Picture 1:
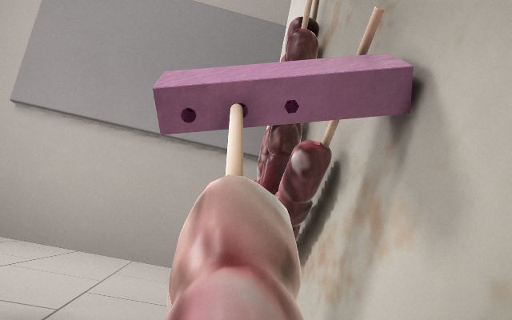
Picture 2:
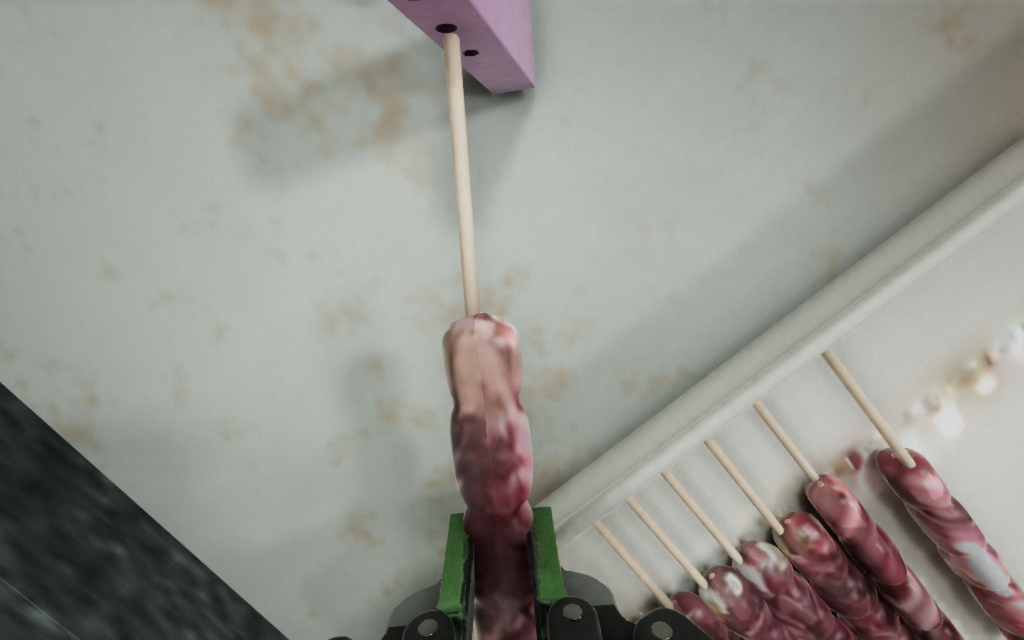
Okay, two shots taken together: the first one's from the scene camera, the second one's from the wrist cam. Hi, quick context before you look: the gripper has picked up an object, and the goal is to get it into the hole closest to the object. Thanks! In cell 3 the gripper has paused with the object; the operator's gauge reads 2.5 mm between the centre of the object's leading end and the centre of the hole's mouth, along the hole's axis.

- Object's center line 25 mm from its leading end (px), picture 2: x=460, y=139
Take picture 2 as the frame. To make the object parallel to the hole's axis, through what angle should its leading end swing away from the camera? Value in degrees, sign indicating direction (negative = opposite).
-1
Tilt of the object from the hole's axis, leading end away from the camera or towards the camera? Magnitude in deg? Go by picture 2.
1° away
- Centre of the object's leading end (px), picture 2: x=450, y=36
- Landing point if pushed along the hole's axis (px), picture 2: x=450, y=25
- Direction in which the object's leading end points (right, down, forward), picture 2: [-0.08, -0.98, -0.19]
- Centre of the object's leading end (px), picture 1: x=236, y=109
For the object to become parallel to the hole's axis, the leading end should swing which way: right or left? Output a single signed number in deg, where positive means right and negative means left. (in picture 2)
0
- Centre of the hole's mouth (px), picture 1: x=240, y=111
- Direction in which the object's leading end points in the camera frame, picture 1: [-0.04, -0.38, 0.92]
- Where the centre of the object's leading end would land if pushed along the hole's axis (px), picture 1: x=236, y=107
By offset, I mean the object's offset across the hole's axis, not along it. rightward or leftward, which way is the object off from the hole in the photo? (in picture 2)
rightward
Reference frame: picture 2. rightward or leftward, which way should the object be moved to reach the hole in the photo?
leftward
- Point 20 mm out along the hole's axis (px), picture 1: x=240, y=129
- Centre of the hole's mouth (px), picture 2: x=446, y=28
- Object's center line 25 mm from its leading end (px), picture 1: x=236, y=132
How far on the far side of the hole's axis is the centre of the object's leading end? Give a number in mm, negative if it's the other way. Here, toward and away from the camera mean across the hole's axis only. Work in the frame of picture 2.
-1.5
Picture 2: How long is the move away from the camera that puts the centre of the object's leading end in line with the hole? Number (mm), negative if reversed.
1.5
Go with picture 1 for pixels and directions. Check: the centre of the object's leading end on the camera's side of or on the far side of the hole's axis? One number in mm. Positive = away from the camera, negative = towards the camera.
-1.4
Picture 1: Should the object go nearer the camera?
No
